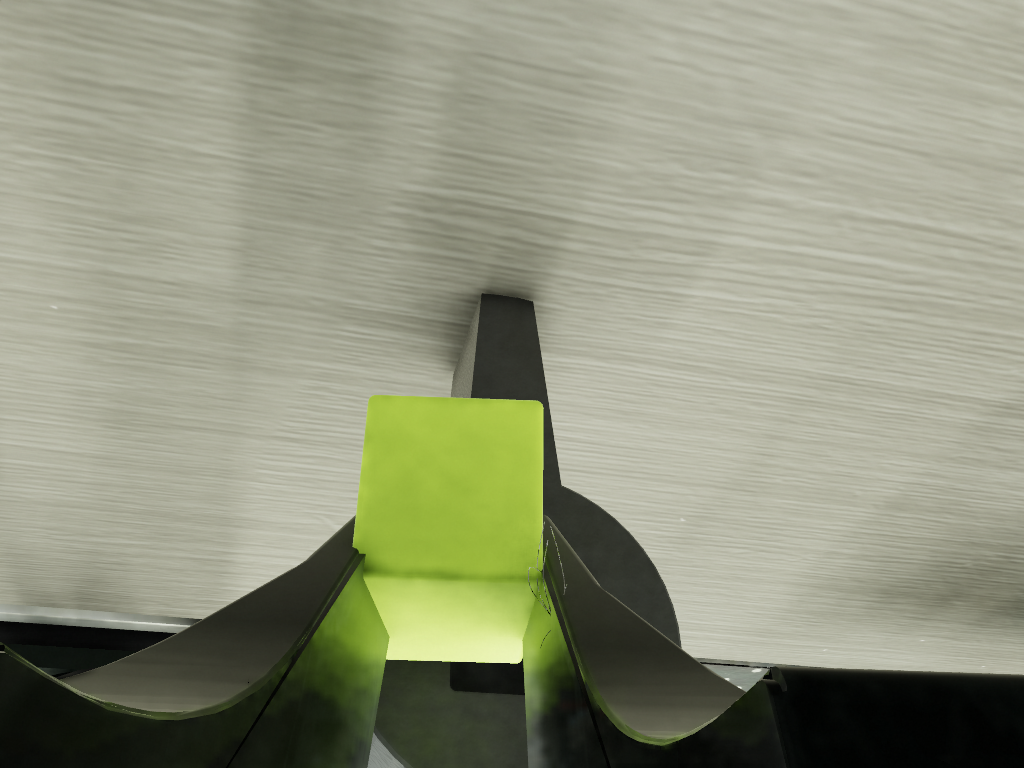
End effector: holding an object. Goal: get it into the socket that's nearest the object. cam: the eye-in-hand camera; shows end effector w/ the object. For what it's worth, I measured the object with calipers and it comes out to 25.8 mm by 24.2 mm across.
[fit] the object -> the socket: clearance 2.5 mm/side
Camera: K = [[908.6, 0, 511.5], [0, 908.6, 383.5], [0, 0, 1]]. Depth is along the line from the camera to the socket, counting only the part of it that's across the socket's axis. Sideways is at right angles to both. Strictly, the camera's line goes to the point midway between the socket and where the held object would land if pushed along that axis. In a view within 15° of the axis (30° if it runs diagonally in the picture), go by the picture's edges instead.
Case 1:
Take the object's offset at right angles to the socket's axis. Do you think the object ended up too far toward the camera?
Yes

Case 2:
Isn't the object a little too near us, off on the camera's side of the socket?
Yes

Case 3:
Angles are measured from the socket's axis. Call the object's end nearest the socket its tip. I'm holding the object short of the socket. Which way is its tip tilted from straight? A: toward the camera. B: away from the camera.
B

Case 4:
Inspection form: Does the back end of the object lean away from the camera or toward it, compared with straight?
The back end leans 14° toward the camera.

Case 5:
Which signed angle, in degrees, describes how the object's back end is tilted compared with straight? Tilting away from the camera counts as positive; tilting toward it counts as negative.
-14°

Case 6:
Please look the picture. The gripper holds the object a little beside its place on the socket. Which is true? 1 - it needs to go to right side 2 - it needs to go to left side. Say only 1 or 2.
1

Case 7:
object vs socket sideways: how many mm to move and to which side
13.7 mm, right

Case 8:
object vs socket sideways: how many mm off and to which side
13.7 mm, left

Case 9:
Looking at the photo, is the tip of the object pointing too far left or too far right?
It's pointing too far right.

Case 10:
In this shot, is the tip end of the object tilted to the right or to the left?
It's tilted to the right.

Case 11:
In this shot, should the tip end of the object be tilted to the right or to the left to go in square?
It should be tilted to the left.
